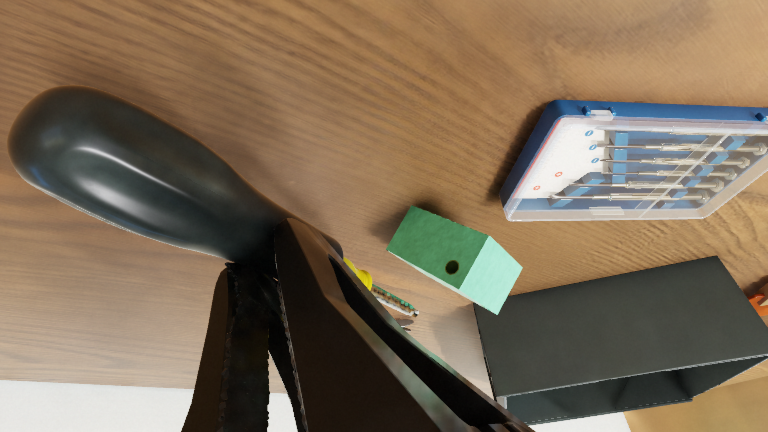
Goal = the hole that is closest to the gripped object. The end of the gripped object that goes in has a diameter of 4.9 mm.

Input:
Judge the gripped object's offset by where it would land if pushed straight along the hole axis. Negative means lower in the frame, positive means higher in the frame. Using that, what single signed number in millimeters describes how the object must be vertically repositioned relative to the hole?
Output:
+26.9 mm
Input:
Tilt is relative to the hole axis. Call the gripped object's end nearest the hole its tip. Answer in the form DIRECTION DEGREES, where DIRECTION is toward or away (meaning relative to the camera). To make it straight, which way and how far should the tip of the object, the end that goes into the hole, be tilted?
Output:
toward 7
